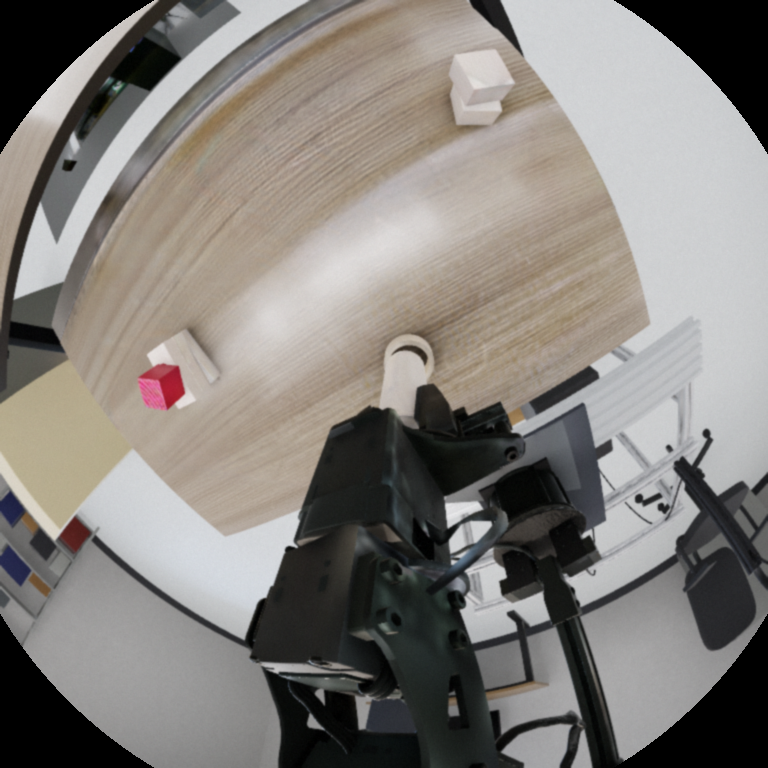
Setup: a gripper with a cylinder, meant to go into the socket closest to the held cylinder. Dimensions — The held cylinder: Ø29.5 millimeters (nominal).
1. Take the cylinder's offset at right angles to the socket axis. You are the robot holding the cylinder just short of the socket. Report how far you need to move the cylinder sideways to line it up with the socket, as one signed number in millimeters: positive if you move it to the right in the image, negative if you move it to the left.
+3.3 mm

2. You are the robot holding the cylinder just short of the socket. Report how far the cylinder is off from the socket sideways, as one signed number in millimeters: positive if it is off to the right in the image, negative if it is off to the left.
-3.3 mm

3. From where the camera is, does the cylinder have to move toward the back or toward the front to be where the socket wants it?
back

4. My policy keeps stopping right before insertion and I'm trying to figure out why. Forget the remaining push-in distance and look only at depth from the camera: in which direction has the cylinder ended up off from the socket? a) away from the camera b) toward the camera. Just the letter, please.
b

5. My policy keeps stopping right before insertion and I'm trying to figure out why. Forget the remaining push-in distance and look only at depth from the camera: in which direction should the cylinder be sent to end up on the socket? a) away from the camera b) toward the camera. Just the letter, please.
a
